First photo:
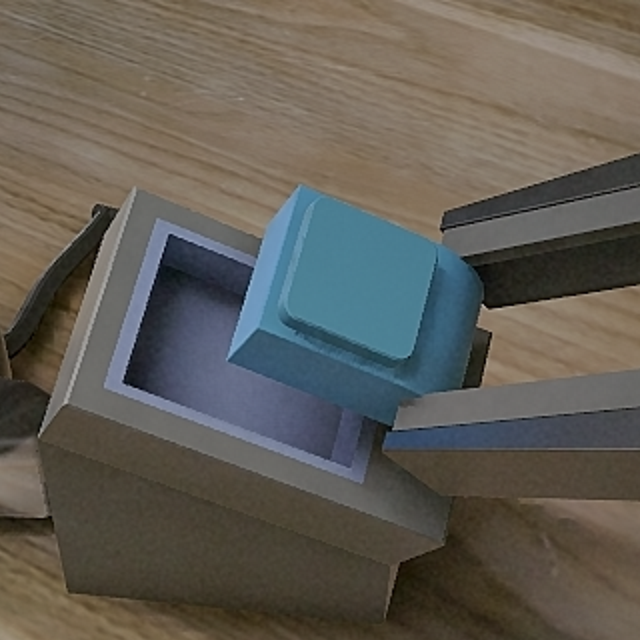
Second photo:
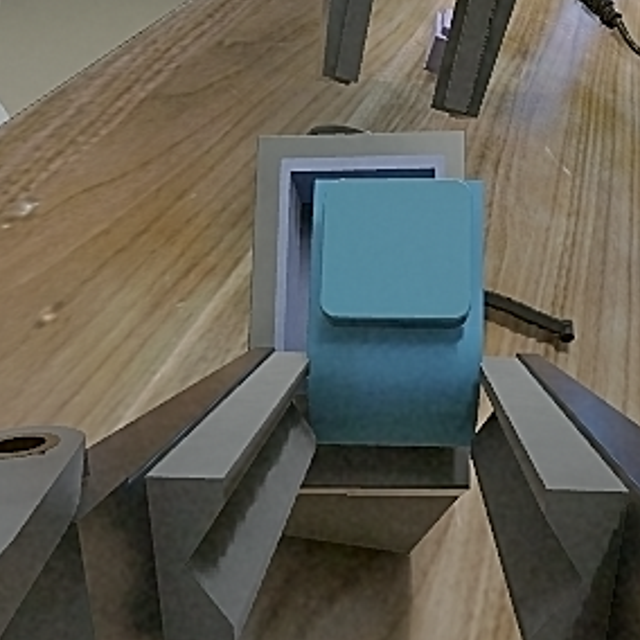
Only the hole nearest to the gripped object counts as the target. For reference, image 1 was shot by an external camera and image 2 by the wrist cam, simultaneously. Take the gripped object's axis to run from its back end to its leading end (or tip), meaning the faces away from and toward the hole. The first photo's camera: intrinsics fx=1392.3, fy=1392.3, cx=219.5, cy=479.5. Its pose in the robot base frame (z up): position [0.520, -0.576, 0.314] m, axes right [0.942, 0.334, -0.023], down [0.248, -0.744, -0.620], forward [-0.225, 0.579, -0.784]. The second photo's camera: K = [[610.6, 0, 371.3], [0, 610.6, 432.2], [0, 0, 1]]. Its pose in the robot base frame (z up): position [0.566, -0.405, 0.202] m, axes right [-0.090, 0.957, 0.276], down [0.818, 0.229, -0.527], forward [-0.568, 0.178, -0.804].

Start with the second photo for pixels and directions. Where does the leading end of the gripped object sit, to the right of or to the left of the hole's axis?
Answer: right
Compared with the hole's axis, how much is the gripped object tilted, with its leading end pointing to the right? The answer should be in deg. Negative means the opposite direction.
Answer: -1
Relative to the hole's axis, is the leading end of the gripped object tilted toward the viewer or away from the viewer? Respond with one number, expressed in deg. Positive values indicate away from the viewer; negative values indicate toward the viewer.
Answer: -1
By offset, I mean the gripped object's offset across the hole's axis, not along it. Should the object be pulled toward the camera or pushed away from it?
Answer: pushed
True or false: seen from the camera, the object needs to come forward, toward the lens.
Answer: False
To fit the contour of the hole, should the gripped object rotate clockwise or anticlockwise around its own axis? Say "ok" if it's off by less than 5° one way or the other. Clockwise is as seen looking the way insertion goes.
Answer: ok
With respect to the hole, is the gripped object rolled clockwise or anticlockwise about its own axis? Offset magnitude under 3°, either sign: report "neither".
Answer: neither
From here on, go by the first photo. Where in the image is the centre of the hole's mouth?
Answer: (259, 351)
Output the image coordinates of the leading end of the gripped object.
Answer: (353, 335)
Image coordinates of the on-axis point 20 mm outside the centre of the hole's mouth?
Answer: (295, 318)
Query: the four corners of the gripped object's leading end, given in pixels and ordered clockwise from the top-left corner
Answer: (267, 225), (473, 311), (440, 446), (225, 361)
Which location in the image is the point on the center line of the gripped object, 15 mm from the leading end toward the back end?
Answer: (383, 309)
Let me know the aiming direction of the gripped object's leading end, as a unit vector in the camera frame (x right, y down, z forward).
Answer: [-0.29, 0.24, 0.92]
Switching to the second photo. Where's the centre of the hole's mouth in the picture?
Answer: (360, 271)
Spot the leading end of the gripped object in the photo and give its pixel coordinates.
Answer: (395, 334)
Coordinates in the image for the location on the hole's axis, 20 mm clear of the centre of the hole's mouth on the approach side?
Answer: (352, 229)
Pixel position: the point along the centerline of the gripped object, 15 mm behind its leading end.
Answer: (395, 308)
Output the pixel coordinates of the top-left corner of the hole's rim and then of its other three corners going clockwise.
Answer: (289, 171), (435, 167), (436, 378), (282, 379)
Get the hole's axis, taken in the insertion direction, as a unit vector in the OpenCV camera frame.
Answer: [0.06, 0.15, 0.99]
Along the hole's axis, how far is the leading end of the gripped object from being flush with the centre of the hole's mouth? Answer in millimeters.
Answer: 6 mm
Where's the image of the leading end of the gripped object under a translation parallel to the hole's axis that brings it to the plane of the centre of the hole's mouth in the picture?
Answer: (396, 342)
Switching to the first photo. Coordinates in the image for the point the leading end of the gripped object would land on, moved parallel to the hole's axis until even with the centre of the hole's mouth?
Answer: (342, 344)
